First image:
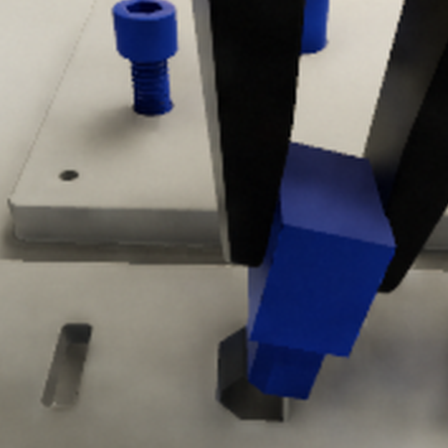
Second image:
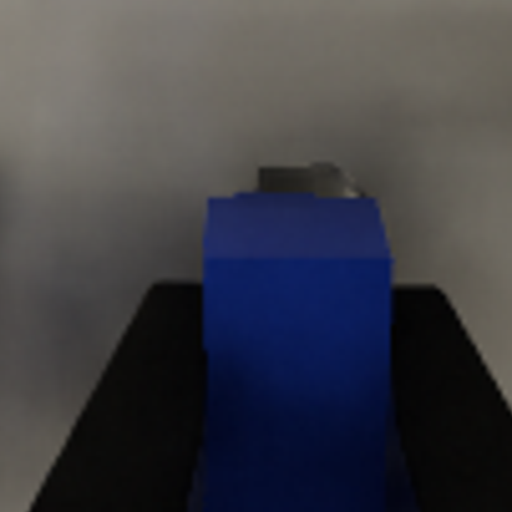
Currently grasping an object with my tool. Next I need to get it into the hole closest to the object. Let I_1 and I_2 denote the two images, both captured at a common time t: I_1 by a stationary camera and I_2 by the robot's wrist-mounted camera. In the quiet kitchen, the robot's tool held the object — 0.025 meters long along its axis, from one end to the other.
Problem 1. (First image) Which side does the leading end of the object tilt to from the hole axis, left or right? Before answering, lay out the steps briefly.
Leading end at (275, 355)
20 mm back along its center line: (317, 229)
If it were straight, that would be at (283, 232)
The difference has a component of 33.7 px right
At about 8.4 px/mm, that's 33.7 / 8.4 = 4.0 mm
Its back end leans asin(4.0 / 20) = 12° that way, so its leading end points left
=> left

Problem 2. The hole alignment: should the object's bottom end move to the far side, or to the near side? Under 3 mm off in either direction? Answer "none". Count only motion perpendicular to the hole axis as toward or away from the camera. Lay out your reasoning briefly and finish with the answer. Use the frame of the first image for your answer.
The first image: leading end at (275, 355), hole at (253, 370)
The second image: leading end at (287, 293), hole at (315, 279)
Let g be the gap along the axis, d the offset away from the first image's camera, and s the offset to the right in the first image
s ≈ 3.0 mm
In the first image it looks 2.2 mm out along the axis: 0.7 g + 0.71 d - 0.02 s = 2.2
In the second image it looks 2.3 mm across the axis (down is positive): 0.77 d + 0.64 s = 2.3
Solving: g = 2.7 mm, d = 0.5 mm
=> none

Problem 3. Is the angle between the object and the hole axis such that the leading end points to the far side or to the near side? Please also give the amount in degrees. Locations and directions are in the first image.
5° to the near side
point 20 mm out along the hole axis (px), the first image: (257, 253)
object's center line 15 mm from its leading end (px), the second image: (292, 356)
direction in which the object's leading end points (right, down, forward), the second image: [-0.09, -0.33, 0.94]
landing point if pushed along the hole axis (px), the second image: (279, 286)
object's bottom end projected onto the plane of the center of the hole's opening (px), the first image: (274, 368)
